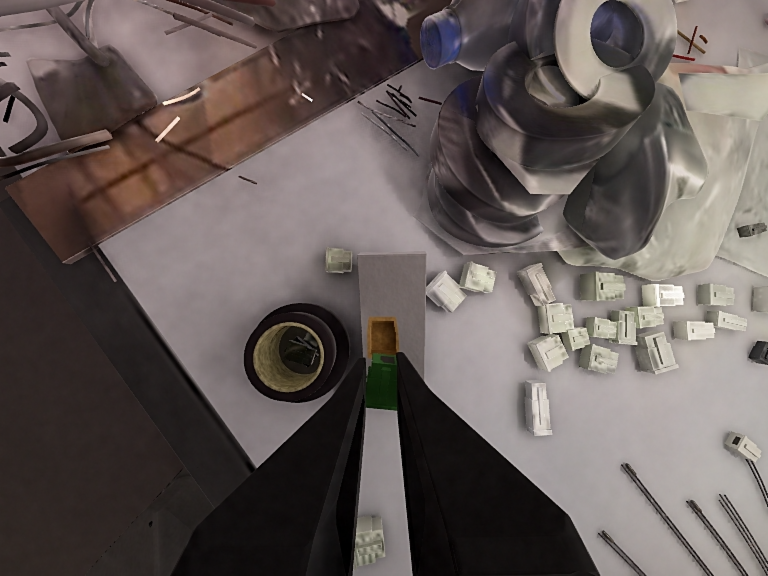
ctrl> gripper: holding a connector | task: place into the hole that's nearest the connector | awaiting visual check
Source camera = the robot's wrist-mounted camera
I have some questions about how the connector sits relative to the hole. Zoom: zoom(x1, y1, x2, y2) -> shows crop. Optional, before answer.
zoom(310, 270, 450, 410)
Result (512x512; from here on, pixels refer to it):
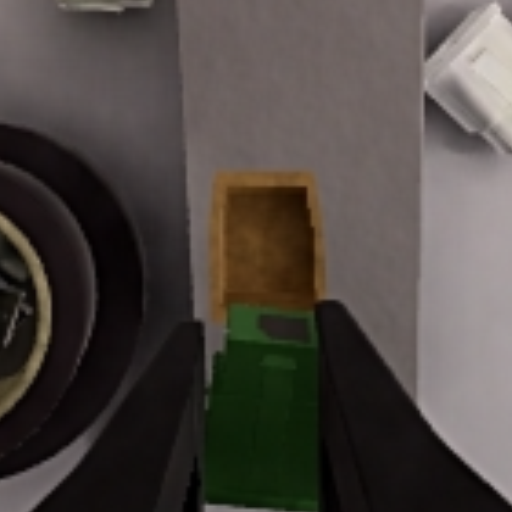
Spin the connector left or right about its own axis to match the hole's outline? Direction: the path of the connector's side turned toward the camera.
left
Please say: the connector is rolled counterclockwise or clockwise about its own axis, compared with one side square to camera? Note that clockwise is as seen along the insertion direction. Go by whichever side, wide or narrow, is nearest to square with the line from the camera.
clockwise
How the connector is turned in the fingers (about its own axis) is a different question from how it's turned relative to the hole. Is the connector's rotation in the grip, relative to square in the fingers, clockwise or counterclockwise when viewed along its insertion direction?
Clockwise
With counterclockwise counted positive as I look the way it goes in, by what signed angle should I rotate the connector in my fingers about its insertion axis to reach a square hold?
7.8°
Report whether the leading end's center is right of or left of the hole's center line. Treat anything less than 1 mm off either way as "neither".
right
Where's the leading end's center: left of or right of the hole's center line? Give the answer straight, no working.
right
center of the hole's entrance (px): (266, 249)
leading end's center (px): (268, 382)
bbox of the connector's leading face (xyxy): [201, 299, 338, 460]
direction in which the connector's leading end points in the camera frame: [-0.01, -0.28, 0.96]
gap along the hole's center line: 36 mm
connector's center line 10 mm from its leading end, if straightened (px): (261, 434)
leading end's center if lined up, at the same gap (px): (242, 381)
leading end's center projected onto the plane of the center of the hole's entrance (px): (286, 249)
